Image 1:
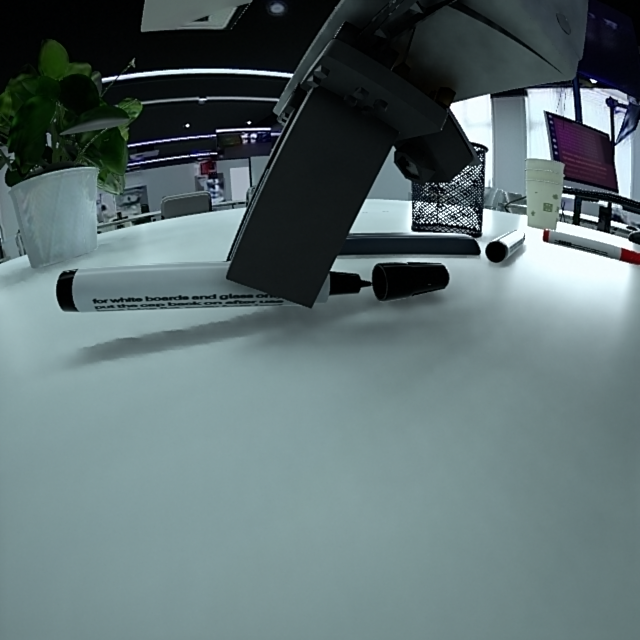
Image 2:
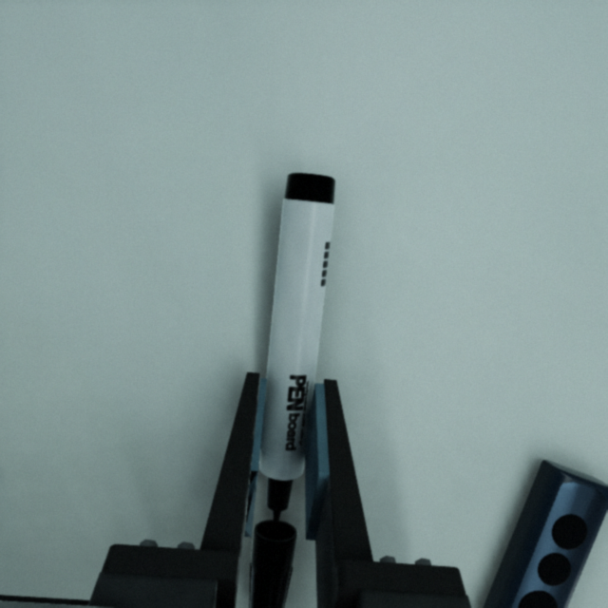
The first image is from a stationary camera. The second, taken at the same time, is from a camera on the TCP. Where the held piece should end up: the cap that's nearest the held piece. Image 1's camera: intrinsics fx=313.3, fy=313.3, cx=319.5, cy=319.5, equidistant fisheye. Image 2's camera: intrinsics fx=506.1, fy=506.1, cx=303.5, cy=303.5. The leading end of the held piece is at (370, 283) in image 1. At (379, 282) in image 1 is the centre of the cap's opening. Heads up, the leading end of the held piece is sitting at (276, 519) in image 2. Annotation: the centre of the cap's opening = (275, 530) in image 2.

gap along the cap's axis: 4 mm
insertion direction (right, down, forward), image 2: [-0.12, 0.99, 0.06]
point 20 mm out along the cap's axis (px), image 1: (332, 287)
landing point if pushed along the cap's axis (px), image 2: (274, 530)
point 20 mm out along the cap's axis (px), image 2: (282, 476)
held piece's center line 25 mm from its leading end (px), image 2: (282, 455)

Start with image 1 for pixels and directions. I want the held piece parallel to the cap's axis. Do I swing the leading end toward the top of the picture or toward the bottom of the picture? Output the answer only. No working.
up

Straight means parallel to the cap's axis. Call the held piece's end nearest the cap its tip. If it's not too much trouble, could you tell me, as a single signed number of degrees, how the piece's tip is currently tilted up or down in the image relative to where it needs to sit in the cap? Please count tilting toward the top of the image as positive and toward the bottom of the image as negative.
-6°

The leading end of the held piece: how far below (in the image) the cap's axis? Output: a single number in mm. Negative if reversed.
0
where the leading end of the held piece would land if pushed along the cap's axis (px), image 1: (379, 282)
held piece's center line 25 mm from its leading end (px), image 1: (310, 283)
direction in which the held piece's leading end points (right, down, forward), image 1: [0.96, -0.03, 0.29]

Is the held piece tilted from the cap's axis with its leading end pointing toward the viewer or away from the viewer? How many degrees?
3 degrees away

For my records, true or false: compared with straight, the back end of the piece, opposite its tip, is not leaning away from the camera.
True

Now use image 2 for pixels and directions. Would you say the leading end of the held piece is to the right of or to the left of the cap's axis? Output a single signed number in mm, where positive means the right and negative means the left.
0
